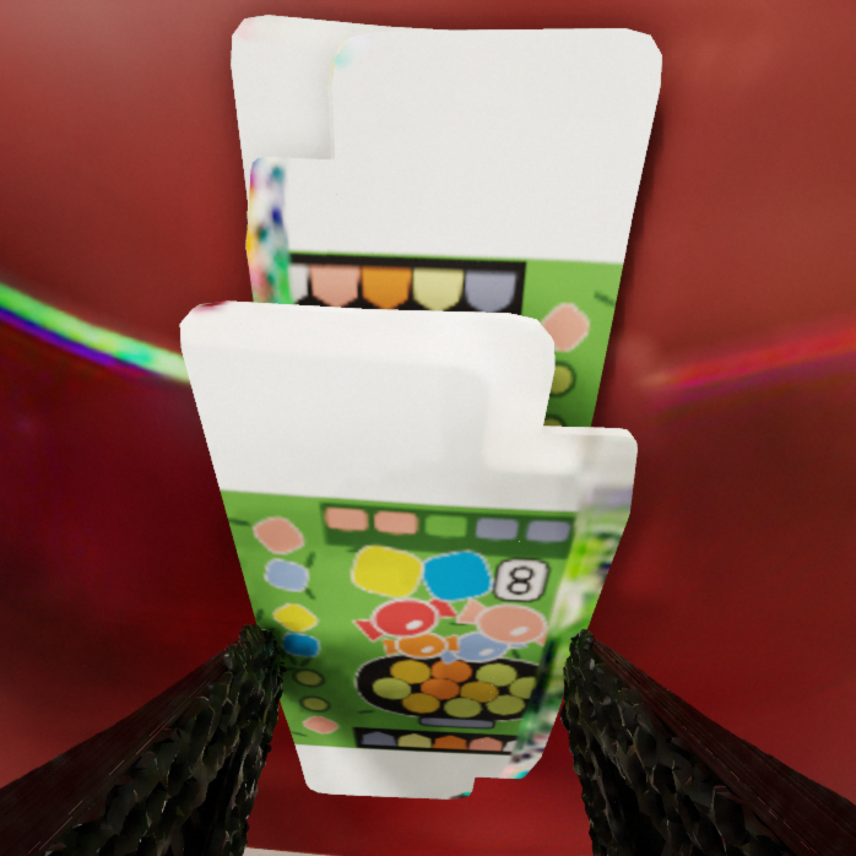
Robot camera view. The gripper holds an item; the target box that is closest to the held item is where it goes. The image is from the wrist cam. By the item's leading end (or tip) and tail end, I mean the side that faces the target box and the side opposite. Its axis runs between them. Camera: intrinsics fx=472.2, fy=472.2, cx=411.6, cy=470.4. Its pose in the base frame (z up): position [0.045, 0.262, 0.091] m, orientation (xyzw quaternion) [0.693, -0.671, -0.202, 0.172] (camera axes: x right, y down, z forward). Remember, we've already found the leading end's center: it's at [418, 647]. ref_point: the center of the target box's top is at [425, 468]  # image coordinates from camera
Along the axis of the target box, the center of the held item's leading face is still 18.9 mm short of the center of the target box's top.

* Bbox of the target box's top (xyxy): [245, 25, 655, 682]
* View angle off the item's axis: 56°
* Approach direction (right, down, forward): [0.05, -0.51, 0.86]
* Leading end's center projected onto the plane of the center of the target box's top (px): [421, 579]
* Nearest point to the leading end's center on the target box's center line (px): [423, 526]
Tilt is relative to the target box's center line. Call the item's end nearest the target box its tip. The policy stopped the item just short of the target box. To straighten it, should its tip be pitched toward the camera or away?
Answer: Its tip should be pitched away from the camera.
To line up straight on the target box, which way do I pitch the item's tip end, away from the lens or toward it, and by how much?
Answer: Away from the lens, 5°
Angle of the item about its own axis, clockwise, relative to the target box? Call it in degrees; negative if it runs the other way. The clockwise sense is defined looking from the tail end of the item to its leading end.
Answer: 0
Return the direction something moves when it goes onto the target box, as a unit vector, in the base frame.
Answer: [0.00, 0.00, -1.00]
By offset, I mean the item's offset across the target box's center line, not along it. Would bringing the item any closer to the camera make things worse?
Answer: No
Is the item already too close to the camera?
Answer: No
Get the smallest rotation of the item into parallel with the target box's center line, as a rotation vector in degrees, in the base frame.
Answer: [-1, 5, 0]
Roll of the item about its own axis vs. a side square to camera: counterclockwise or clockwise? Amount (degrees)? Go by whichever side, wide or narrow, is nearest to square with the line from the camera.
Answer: 0°
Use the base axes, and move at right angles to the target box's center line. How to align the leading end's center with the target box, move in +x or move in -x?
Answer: +x
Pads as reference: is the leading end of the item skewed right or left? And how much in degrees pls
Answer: Hard to tell from this view: probably between 23° left and 6° right. A closer look or another angle would help.
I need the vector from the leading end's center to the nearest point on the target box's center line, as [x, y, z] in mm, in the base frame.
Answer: [30.0, 0.0, 0.0]
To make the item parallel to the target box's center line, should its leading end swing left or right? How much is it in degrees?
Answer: 1° right
